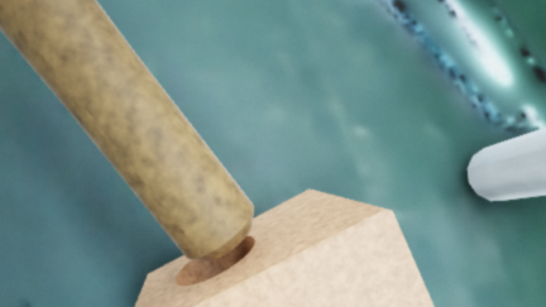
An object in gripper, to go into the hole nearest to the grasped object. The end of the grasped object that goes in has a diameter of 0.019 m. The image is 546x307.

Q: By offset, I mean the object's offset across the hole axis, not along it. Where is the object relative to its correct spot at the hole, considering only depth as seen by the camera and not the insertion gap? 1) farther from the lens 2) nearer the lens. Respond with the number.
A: 2
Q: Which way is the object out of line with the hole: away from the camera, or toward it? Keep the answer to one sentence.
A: It is out of line toward the camera.
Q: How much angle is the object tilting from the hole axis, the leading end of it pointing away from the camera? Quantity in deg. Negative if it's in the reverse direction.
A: 5
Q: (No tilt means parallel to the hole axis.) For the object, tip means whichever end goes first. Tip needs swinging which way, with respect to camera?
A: Toward the camera.
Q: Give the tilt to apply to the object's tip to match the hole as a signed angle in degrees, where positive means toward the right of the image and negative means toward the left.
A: -10°
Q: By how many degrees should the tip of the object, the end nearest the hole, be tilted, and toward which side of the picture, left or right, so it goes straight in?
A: 10° to the left
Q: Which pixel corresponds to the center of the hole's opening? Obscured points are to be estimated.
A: [214, 259]
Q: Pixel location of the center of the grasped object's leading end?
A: [226, 239]
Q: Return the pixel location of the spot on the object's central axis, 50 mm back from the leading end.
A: [70, 45]
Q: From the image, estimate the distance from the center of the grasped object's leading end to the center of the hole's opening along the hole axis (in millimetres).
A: 4.0 mm
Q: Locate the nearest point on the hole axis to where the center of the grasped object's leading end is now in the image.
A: [206, 245]
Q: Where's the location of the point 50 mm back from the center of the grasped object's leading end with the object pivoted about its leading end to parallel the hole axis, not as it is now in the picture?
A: [111, 28]
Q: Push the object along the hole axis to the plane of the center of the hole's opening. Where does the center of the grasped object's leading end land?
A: [234, 254]
